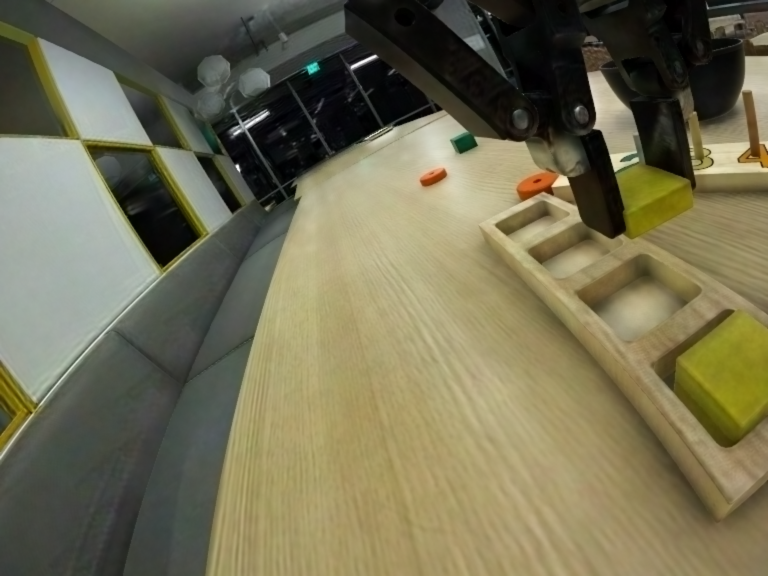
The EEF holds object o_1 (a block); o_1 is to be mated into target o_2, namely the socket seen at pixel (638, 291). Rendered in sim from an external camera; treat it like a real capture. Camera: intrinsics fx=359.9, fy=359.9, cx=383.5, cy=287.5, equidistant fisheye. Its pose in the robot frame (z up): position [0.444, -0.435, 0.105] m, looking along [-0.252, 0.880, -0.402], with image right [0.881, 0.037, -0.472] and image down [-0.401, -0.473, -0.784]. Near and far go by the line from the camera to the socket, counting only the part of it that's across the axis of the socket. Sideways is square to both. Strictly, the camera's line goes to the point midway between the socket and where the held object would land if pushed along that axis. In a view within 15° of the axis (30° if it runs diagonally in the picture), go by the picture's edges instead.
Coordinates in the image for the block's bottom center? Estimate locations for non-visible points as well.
x=640, y=210
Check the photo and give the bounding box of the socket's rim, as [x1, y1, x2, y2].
[573, 251, 705, 344]
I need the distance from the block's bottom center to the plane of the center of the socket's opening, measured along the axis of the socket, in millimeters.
25 mm
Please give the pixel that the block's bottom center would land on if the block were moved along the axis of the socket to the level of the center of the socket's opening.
x=649, y=265
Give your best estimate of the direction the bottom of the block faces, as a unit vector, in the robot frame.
[0.01, 0.00, -1.00]
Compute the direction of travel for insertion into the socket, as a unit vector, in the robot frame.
[0.00, 0.00, -1.00]
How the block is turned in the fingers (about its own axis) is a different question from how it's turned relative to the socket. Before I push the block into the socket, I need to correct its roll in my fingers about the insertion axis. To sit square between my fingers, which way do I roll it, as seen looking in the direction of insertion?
Counterclockwise
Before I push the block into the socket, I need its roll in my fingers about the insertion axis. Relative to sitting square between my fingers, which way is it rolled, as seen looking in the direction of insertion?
Clockwise
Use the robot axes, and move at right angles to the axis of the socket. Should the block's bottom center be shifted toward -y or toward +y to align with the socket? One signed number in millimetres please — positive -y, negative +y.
+11
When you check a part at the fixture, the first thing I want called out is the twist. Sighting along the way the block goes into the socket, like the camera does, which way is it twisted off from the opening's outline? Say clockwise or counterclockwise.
clockwise
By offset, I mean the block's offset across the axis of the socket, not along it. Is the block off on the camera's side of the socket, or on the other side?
the other side
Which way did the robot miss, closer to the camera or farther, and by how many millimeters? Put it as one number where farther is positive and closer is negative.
+16 mm
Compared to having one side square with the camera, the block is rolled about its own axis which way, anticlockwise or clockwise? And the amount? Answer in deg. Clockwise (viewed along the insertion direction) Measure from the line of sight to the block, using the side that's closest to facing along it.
Anticlockwise, 31.0°
